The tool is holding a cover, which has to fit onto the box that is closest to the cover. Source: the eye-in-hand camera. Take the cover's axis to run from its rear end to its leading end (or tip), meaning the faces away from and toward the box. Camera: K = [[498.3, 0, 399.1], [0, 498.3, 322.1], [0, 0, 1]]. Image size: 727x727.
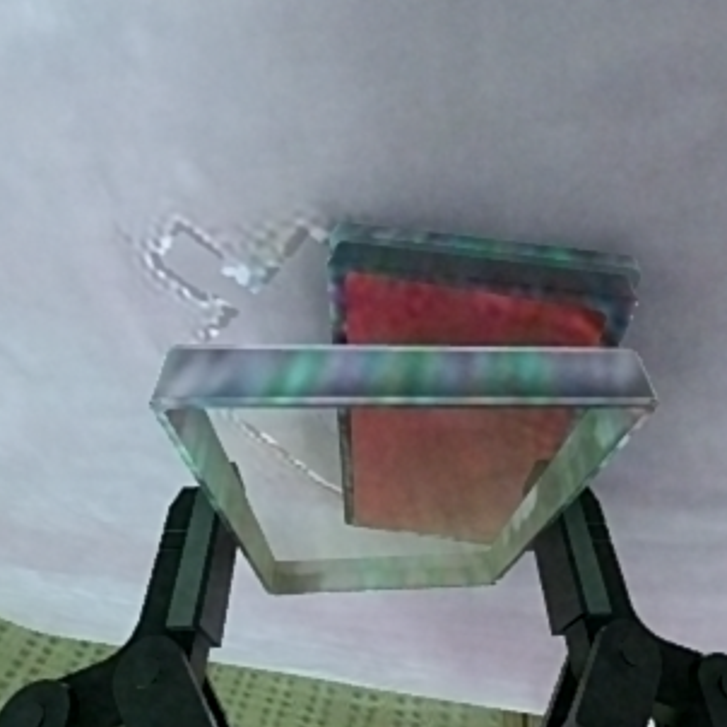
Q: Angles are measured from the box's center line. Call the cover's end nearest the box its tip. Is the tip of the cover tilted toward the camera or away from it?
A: toward

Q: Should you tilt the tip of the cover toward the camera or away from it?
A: away

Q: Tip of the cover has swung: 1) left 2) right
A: 1

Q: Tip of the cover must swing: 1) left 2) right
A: 2

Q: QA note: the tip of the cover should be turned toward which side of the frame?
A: Right

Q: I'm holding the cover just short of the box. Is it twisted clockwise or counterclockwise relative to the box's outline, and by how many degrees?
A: Clockwise, 3 degrees.

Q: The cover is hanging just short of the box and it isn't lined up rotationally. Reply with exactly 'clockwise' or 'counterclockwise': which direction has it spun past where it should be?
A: clockwise

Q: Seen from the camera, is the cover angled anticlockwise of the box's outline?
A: No

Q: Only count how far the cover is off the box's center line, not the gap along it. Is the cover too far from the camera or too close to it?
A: Too close to the camera, by 9 mm.

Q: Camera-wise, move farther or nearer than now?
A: Farther

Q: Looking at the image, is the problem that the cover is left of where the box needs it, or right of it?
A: It's left of it.
